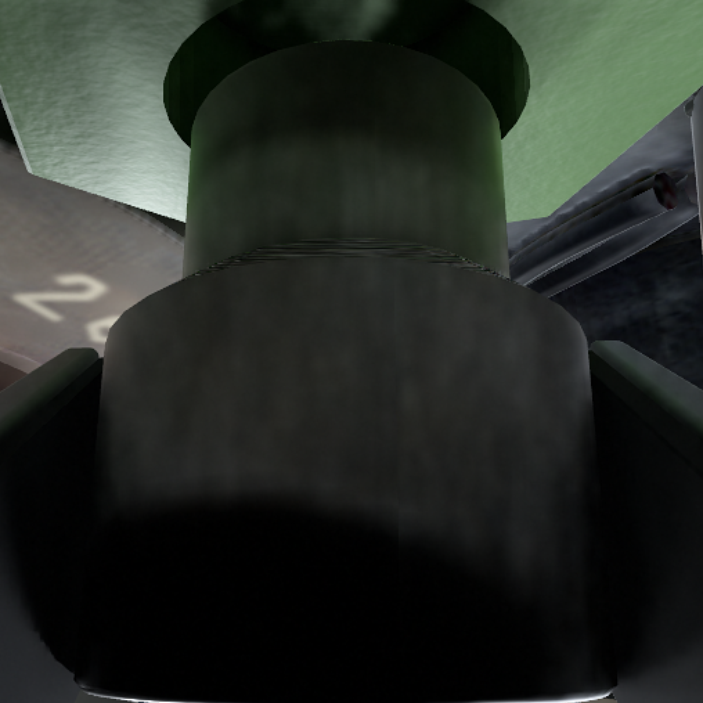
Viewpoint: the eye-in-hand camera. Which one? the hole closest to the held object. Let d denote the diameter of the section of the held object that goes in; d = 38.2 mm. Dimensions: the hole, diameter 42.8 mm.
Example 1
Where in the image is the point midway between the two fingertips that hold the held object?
(343, 459)
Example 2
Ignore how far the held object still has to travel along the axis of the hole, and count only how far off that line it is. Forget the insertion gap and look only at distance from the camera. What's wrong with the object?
Too far from the camera.
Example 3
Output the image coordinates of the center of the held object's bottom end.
(345, 153)
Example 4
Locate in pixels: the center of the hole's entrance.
(345, 112)
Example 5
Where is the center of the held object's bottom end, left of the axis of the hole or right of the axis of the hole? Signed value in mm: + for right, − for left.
-0.2
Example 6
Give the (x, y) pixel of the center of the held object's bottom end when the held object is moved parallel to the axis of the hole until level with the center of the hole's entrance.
(344, 133)
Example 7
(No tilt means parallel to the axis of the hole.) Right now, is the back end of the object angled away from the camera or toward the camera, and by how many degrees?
Toward the camera, 7.8 degrees
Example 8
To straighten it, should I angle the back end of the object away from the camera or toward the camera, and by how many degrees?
Away from the camera, 7.8 degrees
